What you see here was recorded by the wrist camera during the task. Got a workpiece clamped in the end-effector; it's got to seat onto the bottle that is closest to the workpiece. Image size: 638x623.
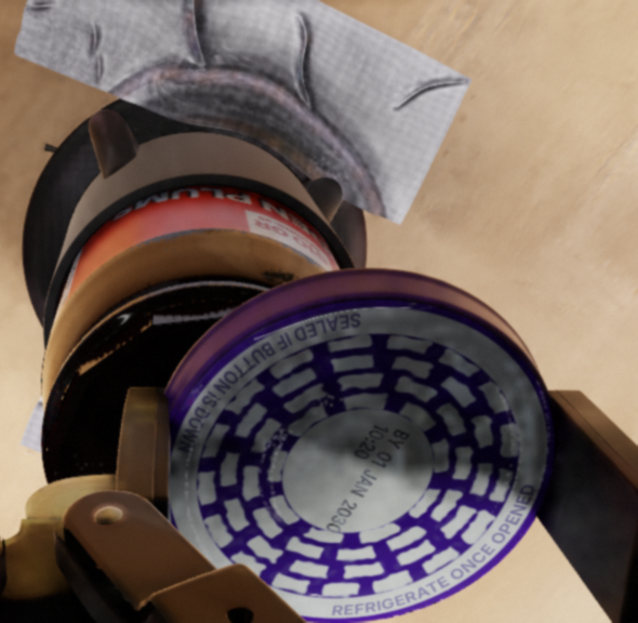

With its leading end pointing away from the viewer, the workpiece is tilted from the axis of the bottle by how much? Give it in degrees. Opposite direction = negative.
-7
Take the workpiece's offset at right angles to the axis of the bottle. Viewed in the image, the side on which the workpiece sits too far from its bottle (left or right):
Right
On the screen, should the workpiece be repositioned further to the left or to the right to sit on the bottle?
It should be repositioned further to the left.
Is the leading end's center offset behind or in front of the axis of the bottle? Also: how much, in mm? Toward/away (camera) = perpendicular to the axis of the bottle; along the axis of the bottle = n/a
3 mm in front
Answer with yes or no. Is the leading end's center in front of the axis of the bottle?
yes
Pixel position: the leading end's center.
(349, 445)
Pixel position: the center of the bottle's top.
(216, 472)
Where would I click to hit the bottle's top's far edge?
(249, 610)
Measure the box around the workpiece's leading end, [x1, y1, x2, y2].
[153, 266, 544, 593]
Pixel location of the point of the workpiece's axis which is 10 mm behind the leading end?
(360, 481)
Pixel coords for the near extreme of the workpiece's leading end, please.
(320, 270)
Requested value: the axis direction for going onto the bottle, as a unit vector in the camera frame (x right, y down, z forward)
[-0.04, -0.34, 0.94]
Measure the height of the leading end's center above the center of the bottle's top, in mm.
6
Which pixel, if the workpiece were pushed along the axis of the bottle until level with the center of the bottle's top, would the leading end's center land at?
(344, 429)
